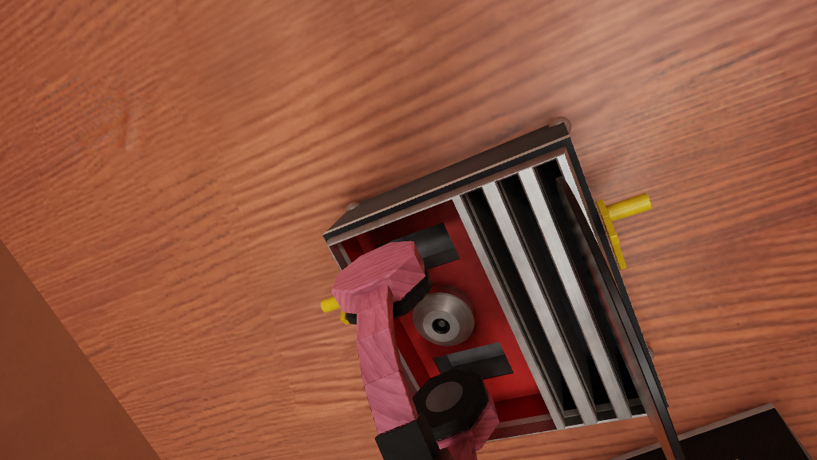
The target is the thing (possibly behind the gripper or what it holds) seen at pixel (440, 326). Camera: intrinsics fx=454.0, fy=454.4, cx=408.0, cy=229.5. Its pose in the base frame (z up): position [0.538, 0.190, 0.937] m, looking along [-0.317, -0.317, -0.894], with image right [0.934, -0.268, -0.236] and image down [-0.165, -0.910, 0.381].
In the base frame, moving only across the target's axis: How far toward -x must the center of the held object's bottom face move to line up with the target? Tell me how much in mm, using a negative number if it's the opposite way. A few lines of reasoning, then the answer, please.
Move to the right ≈ 12.2 mm, along [0.86, -0.51, 0.00]
Move away from the viewer ≈ 2.0 mm, along [-0.51, -0.86, 0.00]
x: 12.2 × 0.86 + 2.0 × -0.51 = 9.5 mm
=> -9.5

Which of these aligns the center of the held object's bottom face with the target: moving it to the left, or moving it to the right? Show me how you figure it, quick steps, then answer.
Leading end at (417, 328), target at (440, 326)
Gap along the axis ≈ 12.5 mm
Pushed straight on, it lands at (422, 316)
Its miss has a component of 20.7 px to the left
Scale that way ≈ 1.69 px/mm
Offset = 20.7 / 1.69 = 12.2 mm
=> Right

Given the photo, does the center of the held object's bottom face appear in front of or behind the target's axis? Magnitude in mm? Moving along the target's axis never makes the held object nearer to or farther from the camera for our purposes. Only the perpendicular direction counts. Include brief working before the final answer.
Leading end at (417, 328), target at (440, 326)
Gap along the axis ≈ 12.5 mm
Pushed straight on, it lands at (422, 316)
Its miss has a component of 2.8 px toward the viewer
Scale that way ≈ 1.39 px/mm
Offset = 2.8 / 1.39 = 2.0 mm
=> 2.0 mm in front

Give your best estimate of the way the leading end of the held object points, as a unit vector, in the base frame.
[-0.26, -0.01, -0.96]

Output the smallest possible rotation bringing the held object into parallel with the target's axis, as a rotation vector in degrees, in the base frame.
[1, -15, 0]

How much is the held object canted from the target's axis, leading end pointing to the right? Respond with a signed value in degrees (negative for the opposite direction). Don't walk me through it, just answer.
-13

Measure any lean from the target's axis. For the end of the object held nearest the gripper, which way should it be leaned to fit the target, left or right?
left

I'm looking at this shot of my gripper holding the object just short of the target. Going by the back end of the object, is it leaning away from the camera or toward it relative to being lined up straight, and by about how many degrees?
Toward the camera, 9°

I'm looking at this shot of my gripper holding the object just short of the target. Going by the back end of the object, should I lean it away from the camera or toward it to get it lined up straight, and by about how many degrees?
Away from the camera, 9°

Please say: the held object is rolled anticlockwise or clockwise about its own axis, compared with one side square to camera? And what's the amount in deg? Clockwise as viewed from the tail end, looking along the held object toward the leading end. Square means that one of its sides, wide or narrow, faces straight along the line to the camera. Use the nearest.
22 degrees anticlockwise
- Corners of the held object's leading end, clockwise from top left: (357, 256), (393, 240), (471, 393), (439, 406)
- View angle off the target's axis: 36 degrees
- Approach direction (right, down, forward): [0.24, -0.38, 0.89]
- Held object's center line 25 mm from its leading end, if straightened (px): (407, 356)
